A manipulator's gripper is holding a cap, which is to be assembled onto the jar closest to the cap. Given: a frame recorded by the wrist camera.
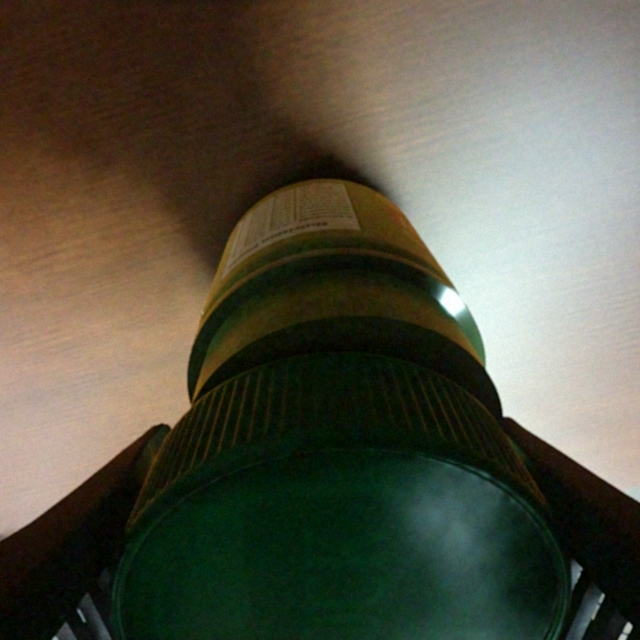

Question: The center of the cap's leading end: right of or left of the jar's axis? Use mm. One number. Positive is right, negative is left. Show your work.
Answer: Leading end at (334, 513), jar at (346, 452)
Gap along the axis ≈ 7.2 mm
Pushed straight on, it lands at (331, 481)
Its miss has a component of 17.3 px left
Scale that way ≈ 5.17 px/mm
Offset = 17.3 / 5.17 = 3.3 mm
Answer: -3.3
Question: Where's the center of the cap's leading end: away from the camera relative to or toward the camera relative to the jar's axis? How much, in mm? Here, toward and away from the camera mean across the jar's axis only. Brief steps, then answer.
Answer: Leading end at (334, 513), jar at (346, 452)
Gap along the axis ≈ 7.2 mm
Pushed straight on, it lands at (331, 481)
Its miss has a component of 27.3 px away from the camera
Scale that way ≈ 3.5 px/mm
Offset = 27.3 / 3.5 = 7.8 mm
Answer: Away, 7.8 mm
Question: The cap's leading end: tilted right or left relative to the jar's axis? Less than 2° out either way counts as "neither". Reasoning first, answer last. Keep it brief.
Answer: Leading end at (334, 513)
20 mm back along its center line: (342, 625)
If it were straight, that would be at (344, 637)
The difference has a component of 0.8 px left
At about 6.95 px/mm, that's 0.8 / 6.95 = 0.1 mm
Its tail end leans asin(0.1 / 20) = 0° that way
Answer: neither
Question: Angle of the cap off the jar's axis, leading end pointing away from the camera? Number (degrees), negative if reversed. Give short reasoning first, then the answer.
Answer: If it were straight, the cap would be seen about 55° from end-on
It's seen about 47° from end-on
Its tail end leans 55 - 47 = 8° toward the camera, so its leading end points away from the camera
Answer: 8
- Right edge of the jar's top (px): (506, 436)
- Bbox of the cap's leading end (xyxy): [149, 350, 517, 631]
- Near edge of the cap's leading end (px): (316, 351)
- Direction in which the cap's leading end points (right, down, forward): [-0.03, -0.39, 0.92]
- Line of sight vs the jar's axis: 48°
